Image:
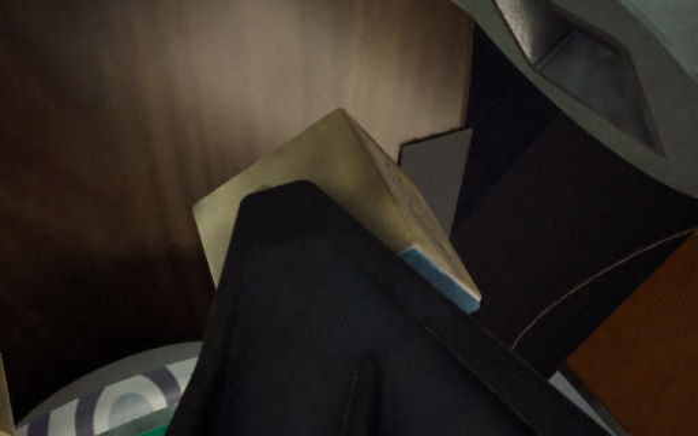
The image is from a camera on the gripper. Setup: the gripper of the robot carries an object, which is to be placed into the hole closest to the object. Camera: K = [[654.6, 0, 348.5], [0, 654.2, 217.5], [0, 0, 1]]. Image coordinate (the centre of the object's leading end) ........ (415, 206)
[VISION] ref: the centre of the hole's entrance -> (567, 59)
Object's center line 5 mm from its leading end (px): (390, 224)
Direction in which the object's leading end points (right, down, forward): [0.80, -0.56, -0.21]
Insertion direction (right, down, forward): [0.69, -0.71, -0.14]
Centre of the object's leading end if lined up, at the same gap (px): (419, 206)
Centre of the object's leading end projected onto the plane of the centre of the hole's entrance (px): (573, 48)
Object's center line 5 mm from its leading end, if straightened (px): (393, 228)

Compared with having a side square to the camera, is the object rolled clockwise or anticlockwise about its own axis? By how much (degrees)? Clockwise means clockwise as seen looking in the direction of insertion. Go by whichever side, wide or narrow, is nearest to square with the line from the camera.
Anticlockwise, 35 deg

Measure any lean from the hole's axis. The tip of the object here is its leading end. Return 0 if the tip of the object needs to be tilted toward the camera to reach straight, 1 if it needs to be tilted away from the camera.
1

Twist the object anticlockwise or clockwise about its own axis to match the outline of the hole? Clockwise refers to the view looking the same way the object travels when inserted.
Anticlockwise

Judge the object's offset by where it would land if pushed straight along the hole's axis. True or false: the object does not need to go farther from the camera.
False

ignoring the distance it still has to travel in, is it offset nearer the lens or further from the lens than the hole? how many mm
nearer the lens, 7 mm
